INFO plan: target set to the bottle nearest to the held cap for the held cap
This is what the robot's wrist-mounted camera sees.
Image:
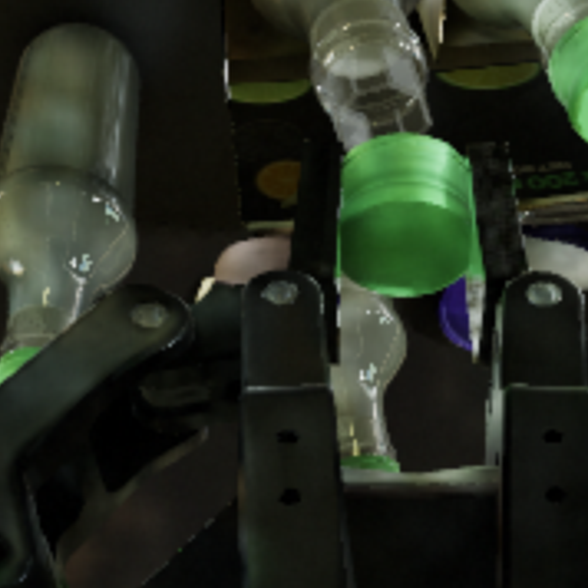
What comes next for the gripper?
Swing the held cap's back end 9° right, pivoting on its leading end. Then slide it straight on.
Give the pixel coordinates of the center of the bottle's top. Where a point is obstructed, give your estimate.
(382, 122)
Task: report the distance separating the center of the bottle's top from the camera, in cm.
19.8 cm
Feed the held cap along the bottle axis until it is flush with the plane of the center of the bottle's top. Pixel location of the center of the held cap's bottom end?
(384, 121)
